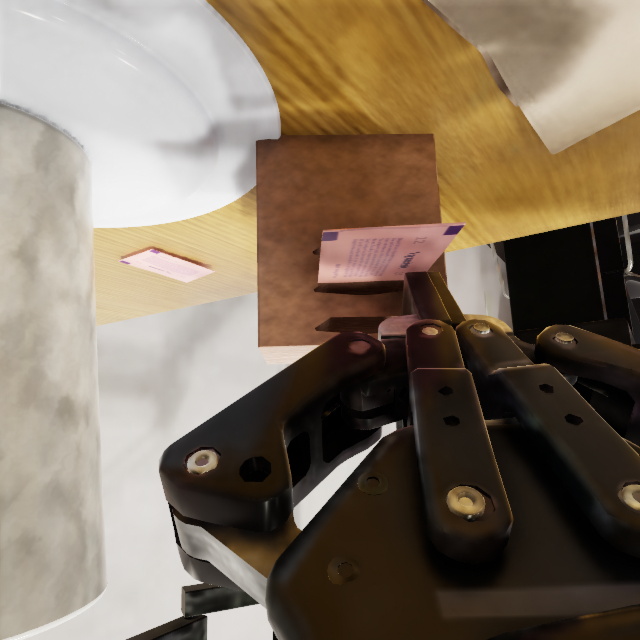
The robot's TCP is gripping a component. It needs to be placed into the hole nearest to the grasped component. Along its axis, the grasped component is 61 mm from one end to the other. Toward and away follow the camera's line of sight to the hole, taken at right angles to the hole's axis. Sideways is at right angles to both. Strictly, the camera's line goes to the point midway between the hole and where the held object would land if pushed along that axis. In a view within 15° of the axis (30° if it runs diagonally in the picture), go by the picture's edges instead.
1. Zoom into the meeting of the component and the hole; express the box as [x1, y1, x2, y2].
[270, 150, 490, 370]
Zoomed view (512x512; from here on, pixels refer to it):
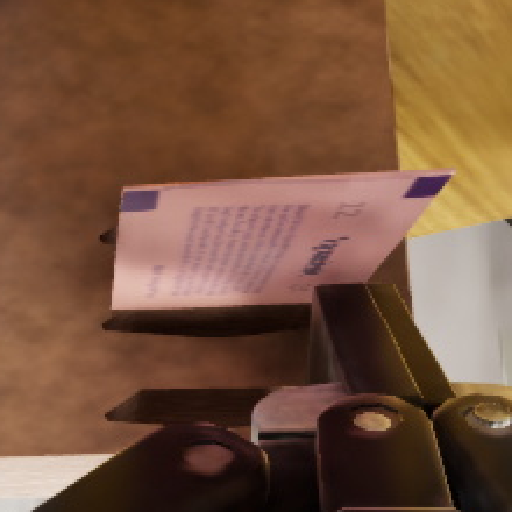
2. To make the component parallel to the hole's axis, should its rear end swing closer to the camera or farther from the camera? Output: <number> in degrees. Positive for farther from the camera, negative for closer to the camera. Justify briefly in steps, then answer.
Leading end at (231, 305)
50 mm back along its center line: (277, 210)
If it were straight, that would be at (292, 174)
The difference has a component of 38.0 px closer to the camera
At about 8.86 px/mm, that's 38.0 / 8.86 = 4.3 mm
Its rear end leans asin(4.3 / 50) = 5° that way, so its leading end points farther from the camera
Answer: +5
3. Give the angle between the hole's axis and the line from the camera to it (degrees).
17°
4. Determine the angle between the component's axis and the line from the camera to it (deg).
13°
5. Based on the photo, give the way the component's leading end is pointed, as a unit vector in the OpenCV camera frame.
[0.00, 0.13, 0.99]
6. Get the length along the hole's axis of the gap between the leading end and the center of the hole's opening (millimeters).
7.1 mm
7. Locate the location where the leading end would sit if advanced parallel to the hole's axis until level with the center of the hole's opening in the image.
(225, 318)
